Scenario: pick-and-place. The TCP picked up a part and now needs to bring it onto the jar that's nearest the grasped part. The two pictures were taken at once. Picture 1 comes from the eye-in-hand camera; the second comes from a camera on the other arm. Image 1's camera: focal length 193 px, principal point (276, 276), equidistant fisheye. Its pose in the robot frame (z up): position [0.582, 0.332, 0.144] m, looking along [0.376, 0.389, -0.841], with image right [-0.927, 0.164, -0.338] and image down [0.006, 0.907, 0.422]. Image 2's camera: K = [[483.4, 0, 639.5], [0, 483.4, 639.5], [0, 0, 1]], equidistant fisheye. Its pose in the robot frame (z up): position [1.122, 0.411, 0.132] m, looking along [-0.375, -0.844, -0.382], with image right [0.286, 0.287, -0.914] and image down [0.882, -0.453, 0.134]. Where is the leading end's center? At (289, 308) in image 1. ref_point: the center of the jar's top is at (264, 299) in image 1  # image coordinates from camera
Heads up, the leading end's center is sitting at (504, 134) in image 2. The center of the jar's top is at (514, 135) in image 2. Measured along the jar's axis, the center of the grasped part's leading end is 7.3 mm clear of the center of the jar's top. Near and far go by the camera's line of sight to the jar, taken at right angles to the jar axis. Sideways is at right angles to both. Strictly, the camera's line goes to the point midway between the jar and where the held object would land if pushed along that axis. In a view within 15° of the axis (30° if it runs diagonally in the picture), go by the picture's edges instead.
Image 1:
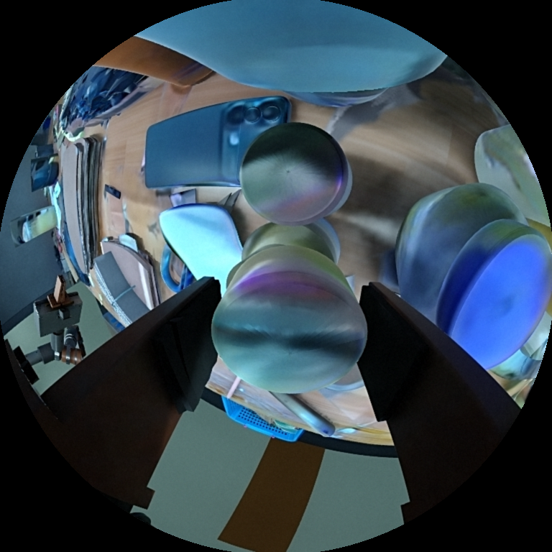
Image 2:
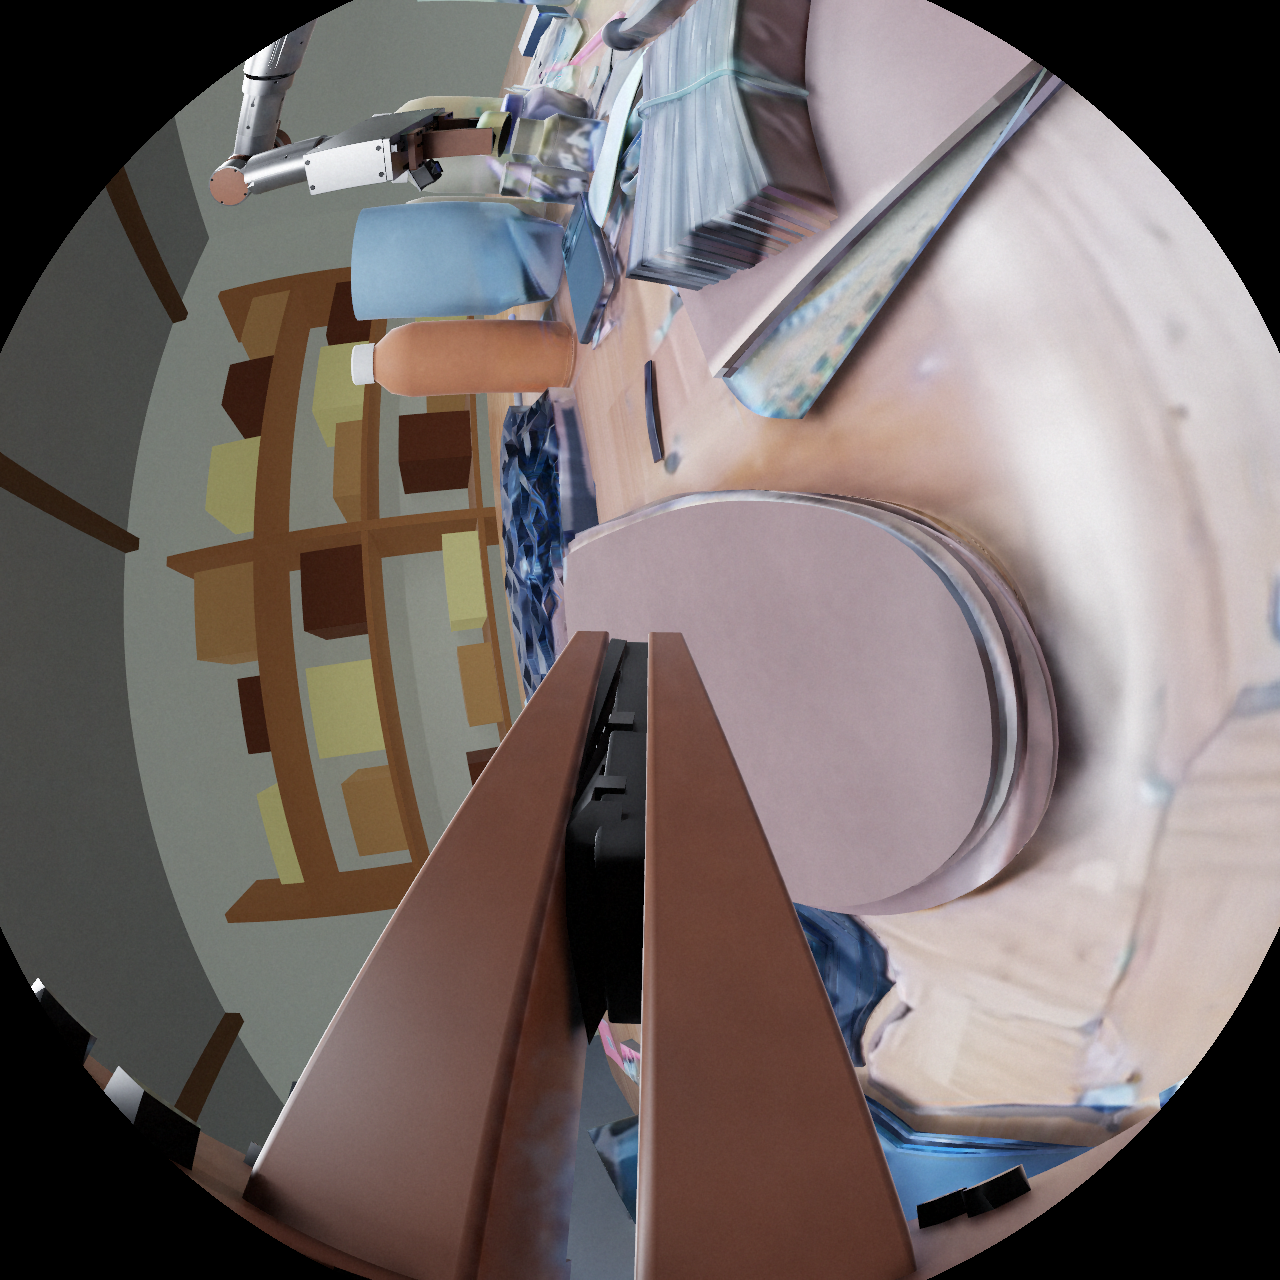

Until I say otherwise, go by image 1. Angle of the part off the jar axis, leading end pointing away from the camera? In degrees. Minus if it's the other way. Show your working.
Leading end at (289, 308)
20 mm back along its center line: (288, 347)
If it were straight, that would be at (270, 346)
The difference has a component of 6.6 px toward the camera
At about 2.21 px/mm, that's 6.6 / 2.21 = 3.0 mm
Its tail end leans asin(3.0 / 20) = 9° that way, so its leading end points away from the camera
=> +9

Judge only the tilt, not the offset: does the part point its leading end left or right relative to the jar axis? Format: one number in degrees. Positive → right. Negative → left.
-13

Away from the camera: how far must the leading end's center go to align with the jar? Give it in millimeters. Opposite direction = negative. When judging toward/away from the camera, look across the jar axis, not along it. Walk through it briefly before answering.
Image 1: leading end at (289, 308), jar at (264, 299)
Image 2: leading end at (504, 134), jar at (514, 135)
Let g be the gap along the axis, d the offset away from image 1's camera, and s the offset to the right in image 1
s ≈ 10.8 mm
In image 1 it looks -2.9 mm out along the axis: 0.65 g + 0.76 d - 0.08 s = -2.9
In image 2 it looks 8.7 mm out along the axis: 0.99 g - 0.07 d + 0.08 s = 8.7
Solving: g = 7.3 mm, d = -8.9 mm
=> +8.9
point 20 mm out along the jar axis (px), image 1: (242, 328)
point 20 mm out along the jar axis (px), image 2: (491, 133)
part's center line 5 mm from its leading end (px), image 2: (499, 134)
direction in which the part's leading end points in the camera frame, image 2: [0.96, 0.11, 0.27]
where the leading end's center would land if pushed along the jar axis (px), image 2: (512, 135)
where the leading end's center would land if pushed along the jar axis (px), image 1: (294, 298)
